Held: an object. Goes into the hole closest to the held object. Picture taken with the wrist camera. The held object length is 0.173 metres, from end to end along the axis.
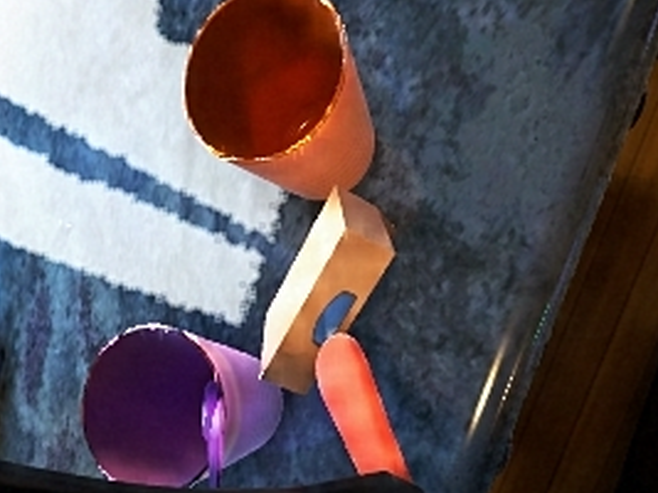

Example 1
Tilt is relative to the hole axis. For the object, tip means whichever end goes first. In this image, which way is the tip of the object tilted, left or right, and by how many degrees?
Left, 11 degrees
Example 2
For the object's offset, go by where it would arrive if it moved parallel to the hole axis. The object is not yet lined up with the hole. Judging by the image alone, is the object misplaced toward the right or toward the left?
Toward the left
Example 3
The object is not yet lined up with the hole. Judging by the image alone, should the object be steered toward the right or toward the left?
Toward the right
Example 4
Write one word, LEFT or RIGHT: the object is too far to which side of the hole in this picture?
LEFT
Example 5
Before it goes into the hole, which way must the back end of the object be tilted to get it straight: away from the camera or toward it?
The back end must be tilted 2° toward the camera.
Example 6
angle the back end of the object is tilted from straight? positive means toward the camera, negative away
-2°
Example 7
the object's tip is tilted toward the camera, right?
yes
